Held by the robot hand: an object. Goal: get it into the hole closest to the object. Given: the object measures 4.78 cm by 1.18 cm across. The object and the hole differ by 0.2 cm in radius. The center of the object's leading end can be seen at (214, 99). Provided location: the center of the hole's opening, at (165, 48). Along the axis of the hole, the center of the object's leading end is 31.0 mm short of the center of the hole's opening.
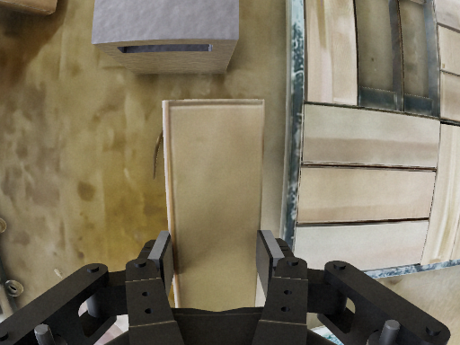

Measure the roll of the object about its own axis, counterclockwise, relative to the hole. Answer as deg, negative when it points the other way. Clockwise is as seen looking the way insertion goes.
-16

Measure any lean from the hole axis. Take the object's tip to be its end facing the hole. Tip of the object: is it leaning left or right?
Left.

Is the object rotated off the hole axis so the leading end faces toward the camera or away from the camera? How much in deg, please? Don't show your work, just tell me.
Toward, 5°

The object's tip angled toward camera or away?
toward

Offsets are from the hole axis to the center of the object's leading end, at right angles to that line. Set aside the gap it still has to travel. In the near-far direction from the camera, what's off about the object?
It's too near the camera.

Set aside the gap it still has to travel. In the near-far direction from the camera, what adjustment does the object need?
Move it farther from the camera.

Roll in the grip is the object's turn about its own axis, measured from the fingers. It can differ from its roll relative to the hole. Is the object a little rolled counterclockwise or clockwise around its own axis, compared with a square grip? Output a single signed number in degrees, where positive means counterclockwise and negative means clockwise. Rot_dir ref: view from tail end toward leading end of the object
-17

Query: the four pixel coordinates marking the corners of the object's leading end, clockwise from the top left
(161, 100), (255, 99), (266, 99), (165, 100)

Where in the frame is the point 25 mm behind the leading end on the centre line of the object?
(214, 151)

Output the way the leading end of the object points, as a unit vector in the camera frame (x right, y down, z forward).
[0.00, -0.96, -0.30]

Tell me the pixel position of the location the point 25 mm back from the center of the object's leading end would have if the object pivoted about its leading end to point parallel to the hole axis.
(213, 152)

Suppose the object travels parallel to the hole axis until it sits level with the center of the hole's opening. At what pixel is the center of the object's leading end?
(215, 36)

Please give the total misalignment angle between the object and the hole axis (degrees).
6°
